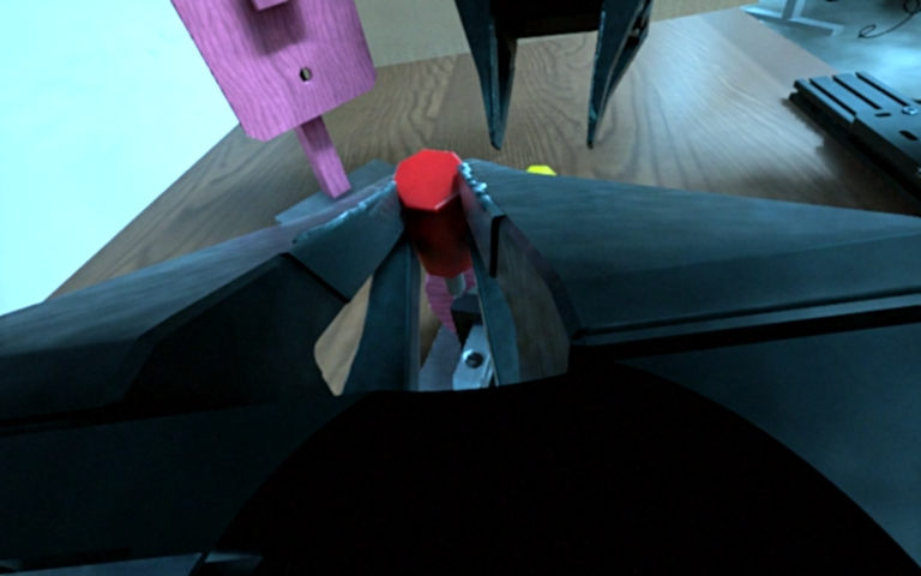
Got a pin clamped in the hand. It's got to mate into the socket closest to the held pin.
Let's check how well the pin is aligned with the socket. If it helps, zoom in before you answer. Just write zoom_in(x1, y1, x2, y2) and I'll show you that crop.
zoom_in(360, 180, 610, 430)
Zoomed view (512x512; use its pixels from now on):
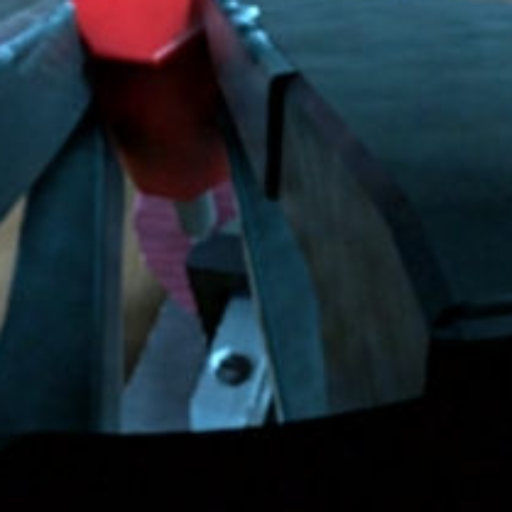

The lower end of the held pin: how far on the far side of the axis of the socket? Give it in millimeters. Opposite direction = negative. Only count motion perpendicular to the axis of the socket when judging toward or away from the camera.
-1

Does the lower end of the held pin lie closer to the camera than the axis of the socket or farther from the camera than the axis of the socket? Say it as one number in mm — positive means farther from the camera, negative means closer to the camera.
-1

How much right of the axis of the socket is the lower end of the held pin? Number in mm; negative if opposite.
0

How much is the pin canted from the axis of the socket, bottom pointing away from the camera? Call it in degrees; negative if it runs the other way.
21

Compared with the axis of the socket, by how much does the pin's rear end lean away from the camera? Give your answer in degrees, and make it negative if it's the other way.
-21

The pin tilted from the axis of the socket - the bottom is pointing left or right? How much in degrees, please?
0°

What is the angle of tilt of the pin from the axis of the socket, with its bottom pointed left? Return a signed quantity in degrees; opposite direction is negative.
0
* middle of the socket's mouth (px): [233, 366]
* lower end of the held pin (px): [201, 234]
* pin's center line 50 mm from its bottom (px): [152, 38]
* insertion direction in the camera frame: [0.17, 0.70, 0.69]
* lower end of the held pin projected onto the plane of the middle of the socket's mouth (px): [234, 368]
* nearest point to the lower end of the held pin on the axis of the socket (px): [199, 232]
